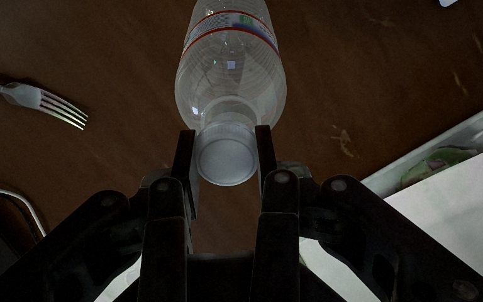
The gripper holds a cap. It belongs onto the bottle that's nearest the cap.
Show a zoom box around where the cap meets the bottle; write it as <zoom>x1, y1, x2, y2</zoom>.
<zoom>190, 90, 290, 190</zoom>
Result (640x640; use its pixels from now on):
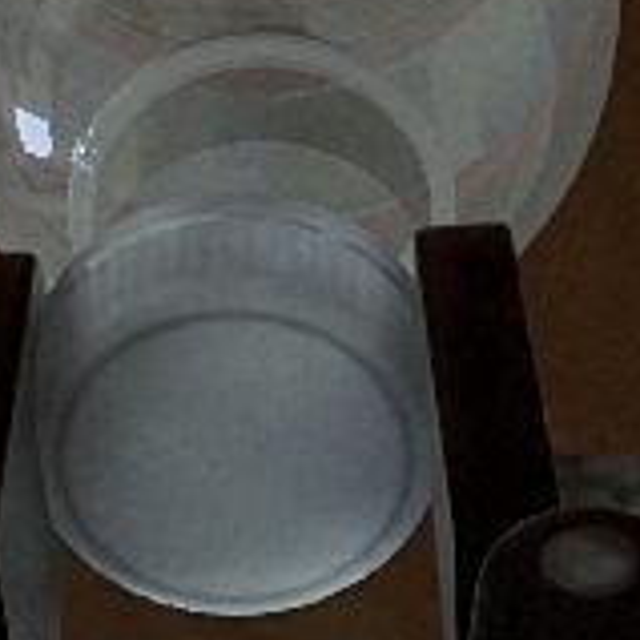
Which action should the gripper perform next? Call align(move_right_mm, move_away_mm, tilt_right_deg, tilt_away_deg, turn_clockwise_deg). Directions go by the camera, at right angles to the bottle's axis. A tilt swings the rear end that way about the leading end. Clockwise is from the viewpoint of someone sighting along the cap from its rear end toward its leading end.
align(1.8, -2.0, 0, 0, 0)
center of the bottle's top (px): (262, 290)
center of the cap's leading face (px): (236, 366)
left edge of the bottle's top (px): (90, 288)
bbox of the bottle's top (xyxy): [92, 139, 432, 429]
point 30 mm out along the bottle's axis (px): (262, 540)
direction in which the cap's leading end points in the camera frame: [-0.02, -0.56, 0.83]
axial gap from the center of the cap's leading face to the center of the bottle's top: 7.1 mm
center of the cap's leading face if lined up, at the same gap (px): (262, 343)
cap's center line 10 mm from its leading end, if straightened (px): (235, 448)
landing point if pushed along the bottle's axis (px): (237, 313)
